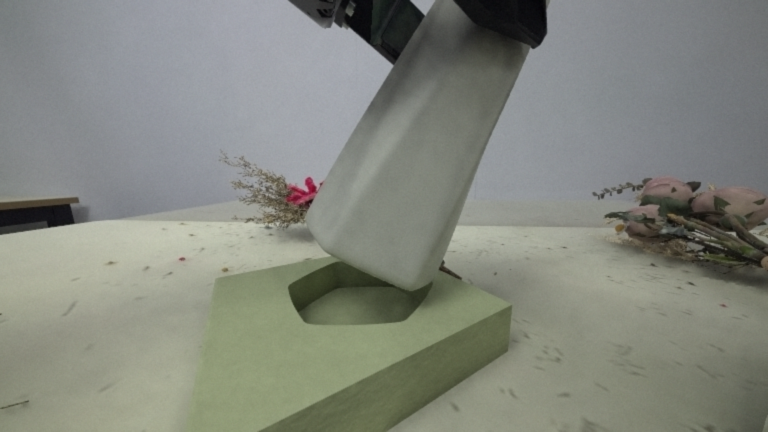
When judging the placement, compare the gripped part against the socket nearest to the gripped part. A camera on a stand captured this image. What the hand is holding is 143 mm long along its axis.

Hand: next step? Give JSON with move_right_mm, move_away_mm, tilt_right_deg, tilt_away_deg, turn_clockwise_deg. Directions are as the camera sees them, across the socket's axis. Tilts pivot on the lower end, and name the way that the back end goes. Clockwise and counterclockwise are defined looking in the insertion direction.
{"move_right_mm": -4.9, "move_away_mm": -2.3, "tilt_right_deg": -27, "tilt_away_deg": -1, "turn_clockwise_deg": 0}
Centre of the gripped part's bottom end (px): (369, 250)
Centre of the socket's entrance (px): (361, 283)
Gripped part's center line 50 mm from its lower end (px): (412, 164)
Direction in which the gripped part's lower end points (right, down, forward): [-0.44, 0.89, 0.11]
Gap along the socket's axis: 17.4 mm
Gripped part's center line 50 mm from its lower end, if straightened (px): (367, 153)
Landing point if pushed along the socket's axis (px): (370, 281)
